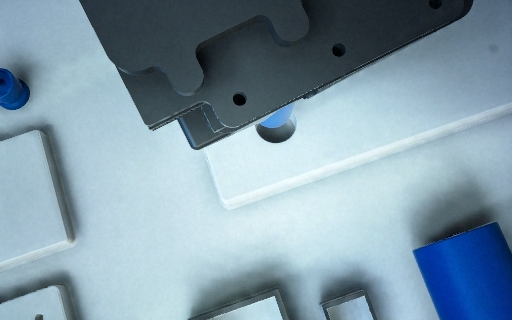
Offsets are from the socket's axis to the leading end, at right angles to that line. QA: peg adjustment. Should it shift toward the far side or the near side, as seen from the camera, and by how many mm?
Near side, 3.7 mm
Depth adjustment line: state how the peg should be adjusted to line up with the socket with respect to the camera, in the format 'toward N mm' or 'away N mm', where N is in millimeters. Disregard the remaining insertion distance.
toward 3.7 mm
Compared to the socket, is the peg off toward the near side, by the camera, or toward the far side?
Toward the far side, 3.7 mm.
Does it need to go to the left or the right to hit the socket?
right
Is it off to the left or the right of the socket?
left
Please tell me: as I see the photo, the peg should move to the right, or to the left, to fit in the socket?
To the right
